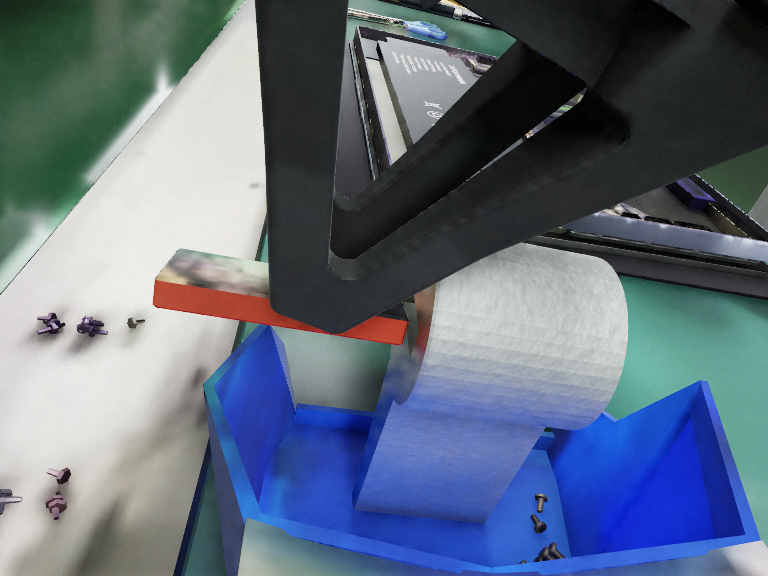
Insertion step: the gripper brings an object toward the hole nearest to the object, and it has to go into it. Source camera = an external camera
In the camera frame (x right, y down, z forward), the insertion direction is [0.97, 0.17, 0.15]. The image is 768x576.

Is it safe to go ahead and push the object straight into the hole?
No. Turn the object 15 deg clockwise, as seen from its back end. Then slide it straight in.

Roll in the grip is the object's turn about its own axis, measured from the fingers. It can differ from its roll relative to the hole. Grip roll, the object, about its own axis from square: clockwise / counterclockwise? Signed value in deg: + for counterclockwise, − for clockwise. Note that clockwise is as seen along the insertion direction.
17
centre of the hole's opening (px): (410, 314)
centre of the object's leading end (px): (400, 314)
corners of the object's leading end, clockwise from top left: (397, 285), (410, 319), (403, 347), (391, 309)
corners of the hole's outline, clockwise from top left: (411, 274), (418, 332), (409, 359), (403, 300)
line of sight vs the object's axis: 78 deg
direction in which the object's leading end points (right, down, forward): [0.97, 0.17, 0.18]
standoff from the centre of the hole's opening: 2.2 mm
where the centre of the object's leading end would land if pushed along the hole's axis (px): (410, 315)
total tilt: 2 deg
